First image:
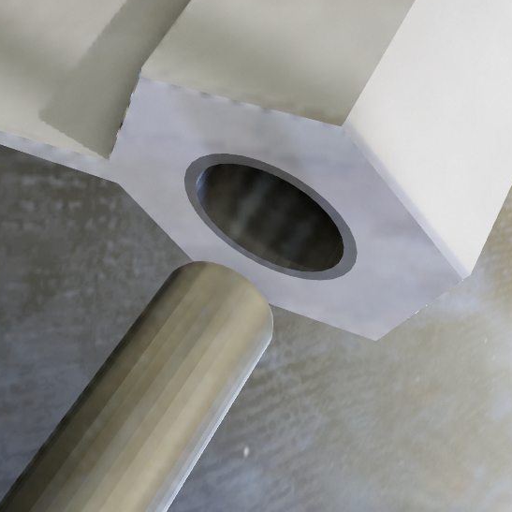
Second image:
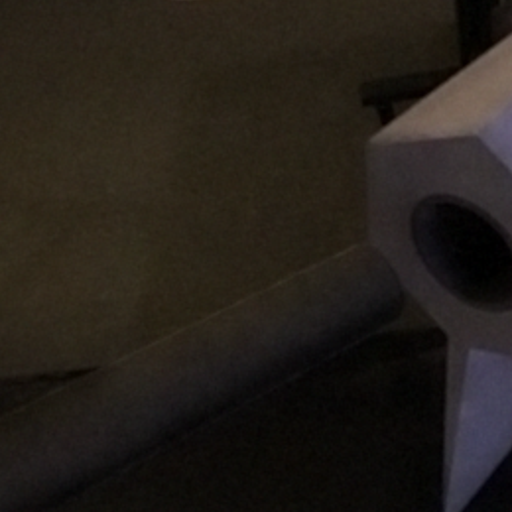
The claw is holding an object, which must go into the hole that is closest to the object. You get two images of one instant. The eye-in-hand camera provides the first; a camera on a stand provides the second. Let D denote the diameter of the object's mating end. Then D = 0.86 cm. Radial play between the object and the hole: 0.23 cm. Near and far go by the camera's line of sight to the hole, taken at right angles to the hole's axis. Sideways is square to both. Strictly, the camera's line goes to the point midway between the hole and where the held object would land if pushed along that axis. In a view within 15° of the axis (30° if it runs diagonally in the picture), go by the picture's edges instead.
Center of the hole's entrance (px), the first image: (268, 219)
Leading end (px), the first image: (224, 301)
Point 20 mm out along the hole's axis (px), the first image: (142, 432)
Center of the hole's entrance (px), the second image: (466, 254)
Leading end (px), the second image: (382, 279)
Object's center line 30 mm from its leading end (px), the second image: (95, 428)
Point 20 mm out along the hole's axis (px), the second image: (340, 374)
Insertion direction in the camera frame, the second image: [0.66, -0.53, 0.53]
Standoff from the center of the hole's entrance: 10 mm
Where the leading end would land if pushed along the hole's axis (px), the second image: (441, 227)
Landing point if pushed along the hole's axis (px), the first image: (283, 200)

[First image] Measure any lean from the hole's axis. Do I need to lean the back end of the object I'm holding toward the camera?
No.

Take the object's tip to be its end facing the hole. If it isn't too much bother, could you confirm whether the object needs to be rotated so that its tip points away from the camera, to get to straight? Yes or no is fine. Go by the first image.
No

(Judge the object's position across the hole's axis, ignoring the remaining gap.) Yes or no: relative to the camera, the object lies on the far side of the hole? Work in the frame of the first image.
No

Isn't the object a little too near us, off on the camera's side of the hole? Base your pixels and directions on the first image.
Yes

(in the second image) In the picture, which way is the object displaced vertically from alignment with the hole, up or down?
Up

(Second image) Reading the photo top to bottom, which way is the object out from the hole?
Toward the top
